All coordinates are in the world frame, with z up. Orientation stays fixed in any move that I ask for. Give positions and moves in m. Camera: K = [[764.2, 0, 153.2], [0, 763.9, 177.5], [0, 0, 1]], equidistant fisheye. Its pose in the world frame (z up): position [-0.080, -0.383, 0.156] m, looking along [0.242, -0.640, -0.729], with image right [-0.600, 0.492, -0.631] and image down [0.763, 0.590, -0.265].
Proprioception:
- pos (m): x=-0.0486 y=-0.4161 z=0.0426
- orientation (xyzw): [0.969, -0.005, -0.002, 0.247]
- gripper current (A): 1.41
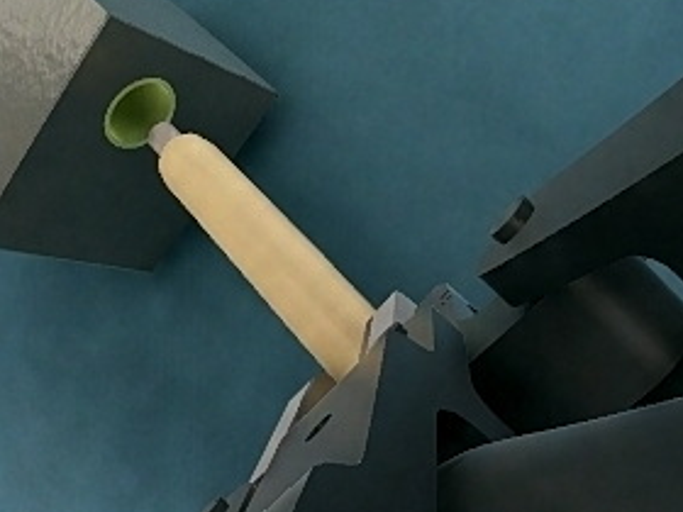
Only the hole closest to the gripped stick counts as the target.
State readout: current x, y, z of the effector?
x=-0.0486 y=-0.4161 z=0.0426
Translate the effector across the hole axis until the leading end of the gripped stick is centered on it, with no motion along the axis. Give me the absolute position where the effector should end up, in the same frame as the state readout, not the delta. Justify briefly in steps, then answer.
Now at x=-0.0486 y=-0.4161 z=0.0426
Move by x=0.0009 y=0.0000 z=-0.0023
x: -0.0486 + 0.0009 = -0.0477
y: -0.4161 + 0.0000 = -0.4161
z: 0.0426 - 0.0023 = 0.0403
=> x=-0.0477 y=-0.4161 z=0.0403
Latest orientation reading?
[0.969, -0.005, -0.002, 0.247]
